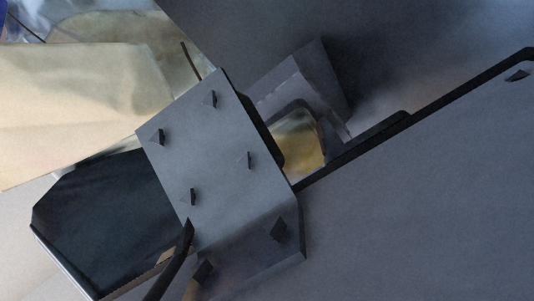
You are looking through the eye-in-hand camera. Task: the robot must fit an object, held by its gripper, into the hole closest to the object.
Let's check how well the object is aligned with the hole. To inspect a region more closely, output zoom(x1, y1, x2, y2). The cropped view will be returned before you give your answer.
zoom(230, 20, 390, 180)
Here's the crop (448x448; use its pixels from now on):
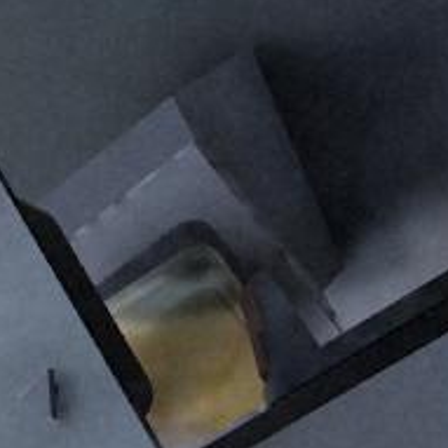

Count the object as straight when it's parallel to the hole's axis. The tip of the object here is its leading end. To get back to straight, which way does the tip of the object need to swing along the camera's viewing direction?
Toward the camera

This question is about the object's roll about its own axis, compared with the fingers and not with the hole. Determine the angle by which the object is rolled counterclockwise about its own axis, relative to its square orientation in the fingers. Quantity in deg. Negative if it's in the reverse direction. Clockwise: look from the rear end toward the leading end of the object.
0.0

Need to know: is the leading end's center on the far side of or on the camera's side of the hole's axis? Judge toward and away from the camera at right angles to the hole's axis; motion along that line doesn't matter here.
far side

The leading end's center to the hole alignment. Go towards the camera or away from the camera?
towards

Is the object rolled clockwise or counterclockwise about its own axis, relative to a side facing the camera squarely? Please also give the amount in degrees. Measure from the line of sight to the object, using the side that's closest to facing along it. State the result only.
counterclockwise, 19.5 deg

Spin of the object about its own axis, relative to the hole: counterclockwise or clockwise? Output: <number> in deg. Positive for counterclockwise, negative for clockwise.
-3.6

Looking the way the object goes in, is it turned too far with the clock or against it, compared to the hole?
With it

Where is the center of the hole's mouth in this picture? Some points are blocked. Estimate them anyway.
[177, 322]

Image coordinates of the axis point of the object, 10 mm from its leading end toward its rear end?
[185, 366]

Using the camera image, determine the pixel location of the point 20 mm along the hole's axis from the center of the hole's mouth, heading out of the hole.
[194, 376]

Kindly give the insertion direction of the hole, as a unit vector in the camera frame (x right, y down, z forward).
[-0.09, -0.54, 0.83]

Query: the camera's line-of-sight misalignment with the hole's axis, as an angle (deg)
31.8 deg

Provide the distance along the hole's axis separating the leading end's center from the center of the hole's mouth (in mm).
3 mm

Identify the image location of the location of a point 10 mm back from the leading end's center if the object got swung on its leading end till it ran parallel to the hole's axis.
[187, 368]

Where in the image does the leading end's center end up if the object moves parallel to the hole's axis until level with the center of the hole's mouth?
[176, 332]
